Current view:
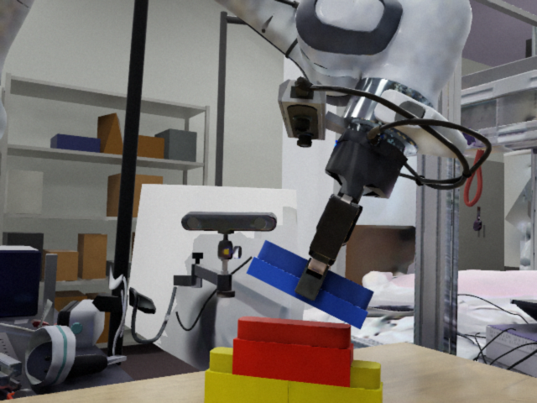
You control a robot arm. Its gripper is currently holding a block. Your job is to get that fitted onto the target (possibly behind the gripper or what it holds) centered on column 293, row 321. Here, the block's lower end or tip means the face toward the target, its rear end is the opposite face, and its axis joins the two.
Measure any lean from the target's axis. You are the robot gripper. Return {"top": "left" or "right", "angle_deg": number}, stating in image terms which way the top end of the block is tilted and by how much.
{"top": "right", "angle_deg": 24}
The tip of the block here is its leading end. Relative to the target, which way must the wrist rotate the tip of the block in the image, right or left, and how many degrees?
Right, 24 degrees
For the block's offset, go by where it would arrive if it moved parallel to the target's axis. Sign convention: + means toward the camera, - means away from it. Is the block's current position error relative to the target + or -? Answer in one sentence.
The error is +.
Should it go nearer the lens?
No
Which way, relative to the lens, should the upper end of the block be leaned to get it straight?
Toward the lens
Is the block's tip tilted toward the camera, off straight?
Yes.
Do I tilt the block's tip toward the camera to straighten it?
No.
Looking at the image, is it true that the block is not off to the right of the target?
No
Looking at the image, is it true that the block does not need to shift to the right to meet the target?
Yes
